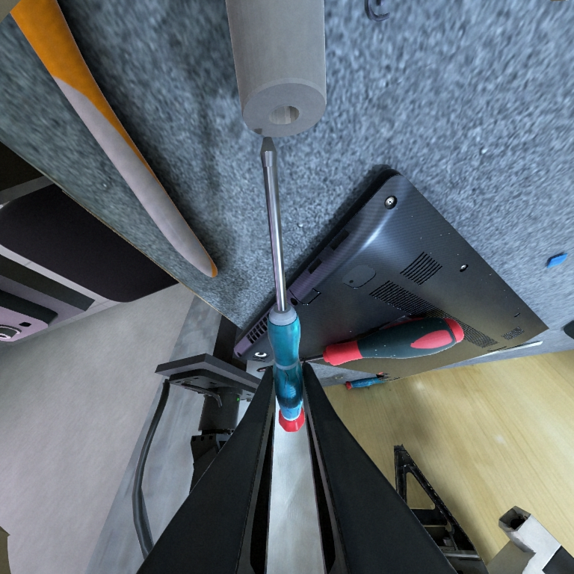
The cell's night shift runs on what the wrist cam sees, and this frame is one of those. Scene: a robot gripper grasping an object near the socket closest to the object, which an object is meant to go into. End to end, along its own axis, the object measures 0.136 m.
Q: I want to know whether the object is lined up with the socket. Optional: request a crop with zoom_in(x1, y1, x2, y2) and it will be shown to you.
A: zoom_in(180, 60, 380, 260)
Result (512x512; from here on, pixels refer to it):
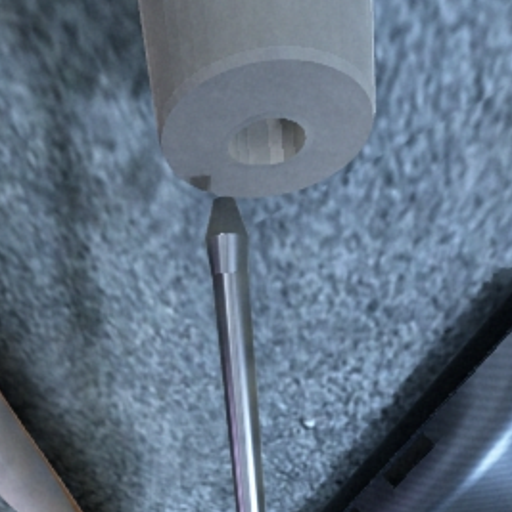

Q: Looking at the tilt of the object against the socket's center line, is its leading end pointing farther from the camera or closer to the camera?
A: Closer

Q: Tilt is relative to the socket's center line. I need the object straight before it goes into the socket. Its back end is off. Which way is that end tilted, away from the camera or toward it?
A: Away from the camera.

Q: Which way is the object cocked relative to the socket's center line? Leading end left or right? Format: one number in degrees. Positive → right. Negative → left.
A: 1

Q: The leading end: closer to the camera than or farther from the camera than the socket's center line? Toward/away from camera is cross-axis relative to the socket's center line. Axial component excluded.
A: Farther

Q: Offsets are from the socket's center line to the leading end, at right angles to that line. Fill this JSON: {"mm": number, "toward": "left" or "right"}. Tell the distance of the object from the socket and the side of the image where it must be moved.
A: {"mm": 4.5, "toward": "right"}

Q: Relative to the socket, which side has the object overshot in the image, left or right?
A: Left
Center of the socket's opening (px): [266, 143]
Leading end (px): [223, 198]
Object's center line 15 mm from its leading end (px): [240, 372]
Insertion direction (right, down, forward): [-0.10, -0.95, -0.31]
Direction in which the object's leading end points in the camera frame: [-0.07, -0.87, -0.49]
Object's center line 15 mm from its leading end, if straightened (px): [242, 371]
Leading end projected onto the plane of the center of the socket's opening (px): [219, 160]
